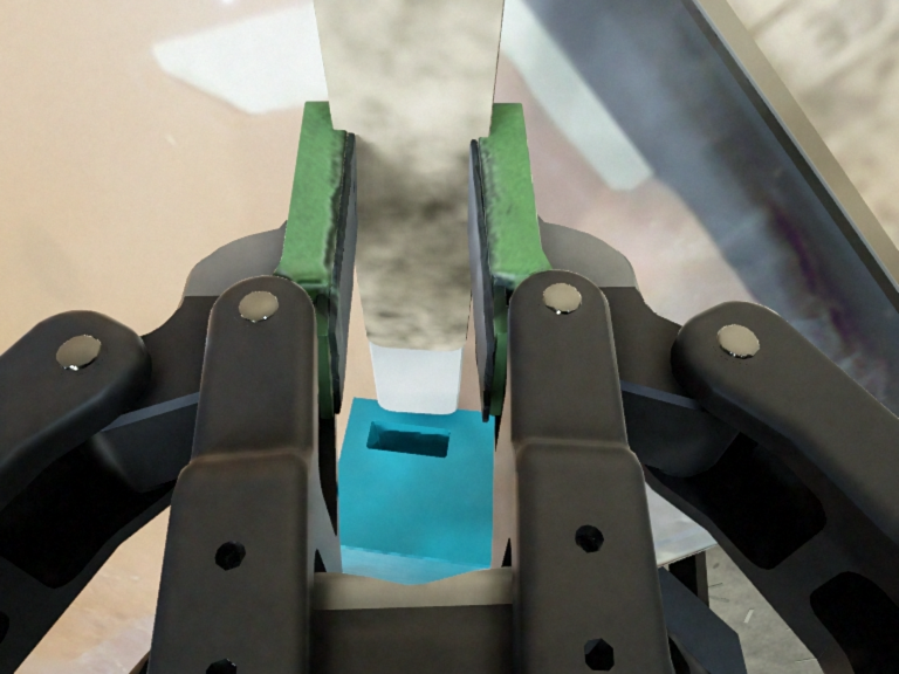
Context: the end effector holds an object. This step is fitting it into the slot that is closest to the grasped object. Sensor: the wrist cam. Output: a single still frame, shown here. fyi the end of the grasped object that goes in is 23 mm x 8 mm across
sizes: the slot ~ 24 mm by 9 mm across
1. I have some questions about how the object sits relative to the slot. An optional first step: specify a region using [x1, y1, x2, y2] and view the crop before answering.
[240, 210, 560, 530]
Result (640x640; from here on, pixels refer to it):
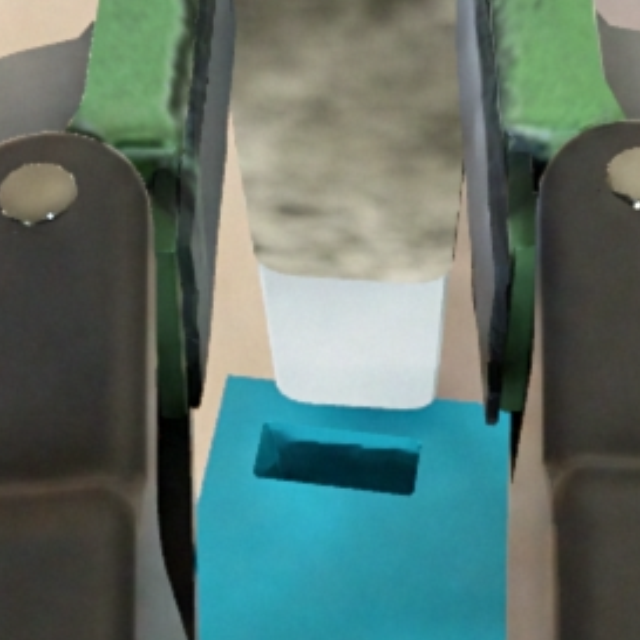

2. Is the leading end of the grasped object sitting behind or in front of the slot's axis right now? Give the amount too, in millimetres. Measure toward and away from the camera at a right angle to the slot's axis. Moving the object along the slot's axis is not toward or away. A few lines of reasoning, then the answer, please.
Leading end at (358, 382), slot at (337, 458)
Gap along the axis ≈ 4.3 mm
Pushed straight in, it lands at (360, 394)
Its miss has a component of 57.6 px away from the viewer
Scale that way ≈ 6.16 px/mm
Offset = 57.6 / 6.16 = 9.4 mm
Final answer: 9.4 mm behind

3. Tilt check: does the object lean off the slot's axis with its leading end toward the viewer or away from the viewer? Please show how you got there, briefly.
Leading end at (358, 382)
50 mm back along its center line: (355, 208)
If it were straight, that would be at (327, 201)
The difference has a component of 10.9 px toward the viewer
At about 7.24 px/mm, that's 10.9 / 7.24 = 1.5 mm
Its back end leans asin(1.5 / 50) = 2° that way, so its leading end points away from the viewer
Final answer: Away

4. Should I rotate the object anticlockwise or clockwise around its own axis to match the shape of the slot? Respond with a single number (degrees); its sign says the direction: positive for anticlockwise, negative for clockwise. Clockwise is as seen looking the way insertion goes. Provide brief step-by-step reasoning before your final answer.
Across its leading end, its midline runs from (291, 378) to (426, 386)
Matched to the slot, that would run from (291, 373) to (425, 391)
So it's rolled about 5° anticlockwise
Final answer: -5

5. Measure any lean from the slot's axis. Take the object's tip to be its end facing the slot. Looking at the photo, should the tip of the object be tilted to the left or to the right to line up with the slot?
To the right.

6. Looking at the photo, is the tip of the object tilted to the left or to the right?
To the left.
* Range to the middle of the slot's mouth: 19.7 cm
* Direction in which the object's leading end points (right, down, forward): [-0.03, 0.49, 0.87]
